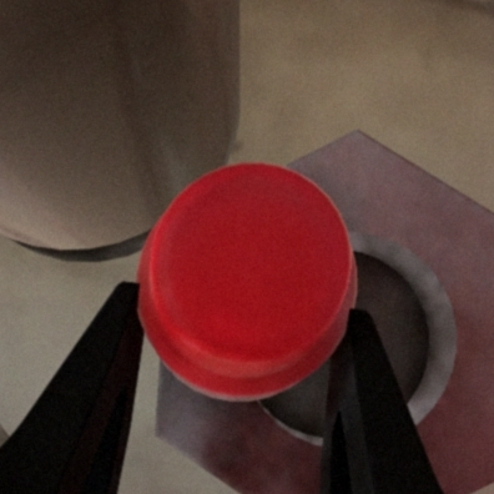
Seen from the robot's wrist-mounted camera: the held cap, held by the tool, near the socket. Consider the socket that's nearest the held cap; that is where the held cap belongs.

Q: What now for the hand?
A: Tilt the held cap's back end 6° down in the image, pivoting on its leading end. Move the held cap 19.6 mm right and 6.3 mm down in the image. Then push it straight in.
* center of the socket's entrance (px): [347, 339]
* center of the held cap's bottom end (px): [241, 302]
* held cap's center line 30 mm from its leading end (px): [248, 257]
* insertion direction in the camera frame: [0.06, 0.07, 1.00]
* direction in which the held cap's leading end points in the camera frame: [0.03, 0.17, 0.99]
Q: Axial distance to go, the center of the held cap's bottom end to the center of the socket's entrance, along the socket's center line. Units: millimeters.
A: Can't tell exactly when looking along the axis: roughly 4 to 18 mm. A look from the side would help.
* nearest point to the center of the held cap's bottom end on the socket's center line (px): [355, 337]
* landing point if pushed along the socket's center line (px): [241, 306]
